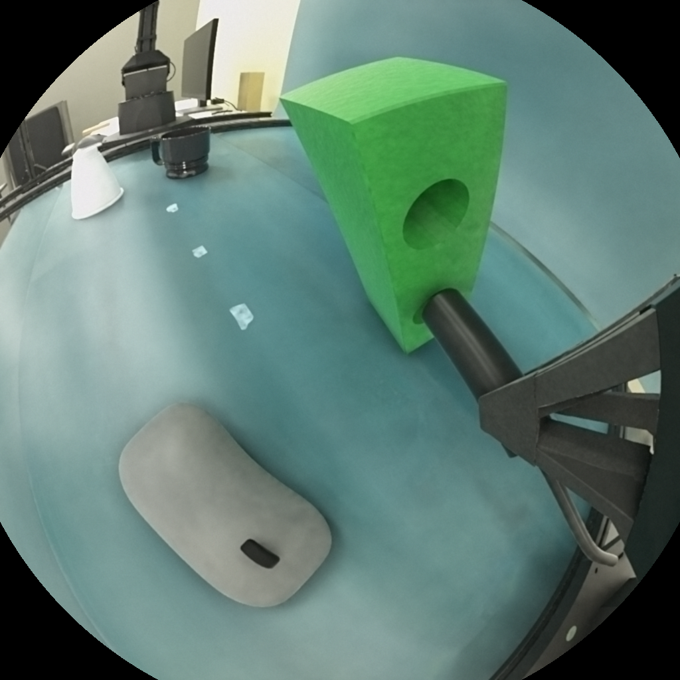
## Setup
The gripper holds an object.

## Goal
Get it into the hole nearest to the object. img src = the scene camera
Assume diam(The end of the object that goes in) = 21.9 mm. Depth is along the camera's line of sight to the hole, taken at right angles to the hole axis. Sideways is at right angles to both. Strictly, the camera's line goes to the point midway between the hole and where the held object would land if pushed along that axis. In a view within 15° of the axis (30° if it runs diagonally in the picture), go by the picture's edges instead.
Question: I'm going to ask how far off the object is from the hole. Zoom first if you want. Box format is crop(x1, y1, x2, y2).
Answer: crop(370, 230, 550, 410)
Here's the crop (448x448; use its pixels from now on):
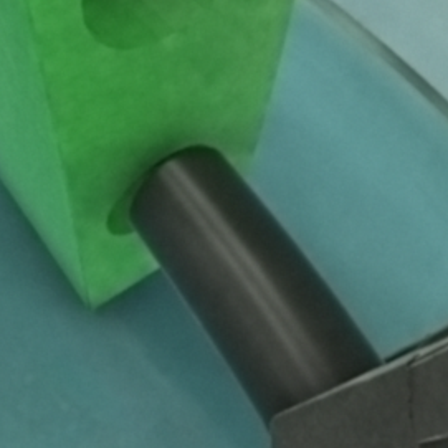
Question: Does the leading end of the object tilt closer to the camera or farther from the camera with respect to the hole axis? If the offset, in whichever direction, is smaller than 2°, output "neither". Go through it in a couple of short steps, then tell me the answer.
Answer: If it were straight, the object would be seen about 70° from end-on
It's seen about 62° from end-on
Its tail end leans 70 - 62 = 8° closer to the camera, so its leading end points farther from the camera
Answer: Farther
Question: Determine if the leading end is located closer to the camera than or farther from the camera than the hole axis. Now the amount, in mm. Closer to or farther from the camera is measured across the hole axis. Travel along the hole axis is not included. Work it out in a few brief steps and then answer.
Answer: Leading end at (175, 188), hole at (161, 191)
Gap along the axis ≈ 6.1 mm
Pushed straight in, it lands at (156, 164)
Its miss has a component of 23.9 px closer to the camera
Scale that way ≈ 1.85 px/mm
Offset = 23.9 / 1.85 = 12.9 mm
Answer: 12.9 mm closer
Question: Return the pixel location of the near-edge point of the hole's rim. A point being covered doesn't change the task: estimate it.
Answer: (144, 171)
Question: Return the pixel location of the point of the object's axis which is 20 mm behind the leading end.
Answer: (238, 269)
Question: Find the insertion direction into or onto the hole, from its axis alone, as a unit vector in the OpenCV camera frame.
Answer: [-0.44, -0.78, 0.44]
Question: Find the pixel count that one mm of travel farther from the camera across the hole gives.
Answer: 1.7
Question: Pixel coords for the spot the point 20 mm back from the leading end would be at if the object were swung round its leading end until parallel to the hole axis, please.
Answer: (240, 273)
